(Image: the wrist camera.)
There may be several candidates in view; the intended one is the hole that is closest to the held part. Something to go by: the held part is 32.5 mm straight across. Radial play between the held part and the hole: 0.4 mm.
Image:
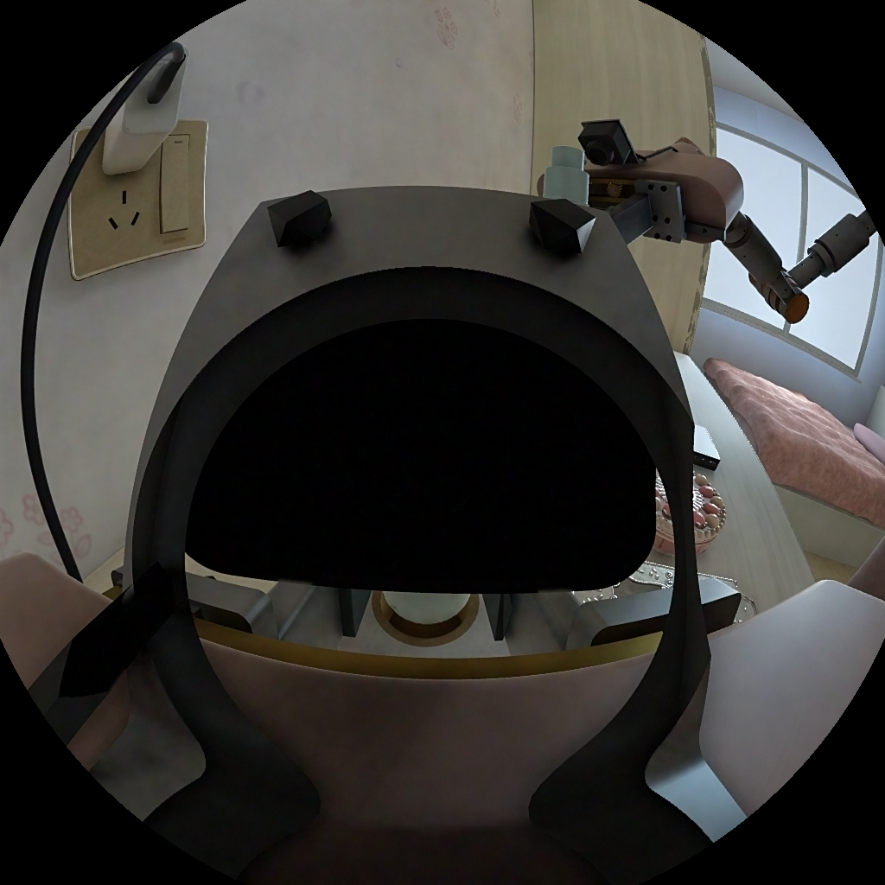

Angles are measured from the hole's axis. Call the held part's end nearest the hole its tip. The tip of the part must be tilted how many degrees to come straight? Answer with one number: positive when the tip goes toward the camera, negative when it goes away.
+11°
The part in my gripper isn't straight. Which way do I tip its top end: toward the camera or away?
Away from the camera.
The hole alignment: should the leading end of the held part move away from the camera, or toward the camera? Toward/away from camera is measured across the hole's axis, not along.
Toward
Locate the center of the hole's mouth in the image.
(425, 598)
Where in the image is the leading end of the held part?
(426, 583)
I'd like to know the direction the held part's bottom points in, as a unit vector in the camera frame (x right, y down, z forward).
[-0.05, 0.73, 0.69]
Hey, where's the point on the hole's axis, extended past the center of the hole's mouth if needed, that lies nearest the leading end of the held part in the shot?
(425, 590)
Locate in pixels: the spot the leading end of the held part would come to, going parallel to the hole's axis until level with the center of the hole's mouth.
(426, 591)
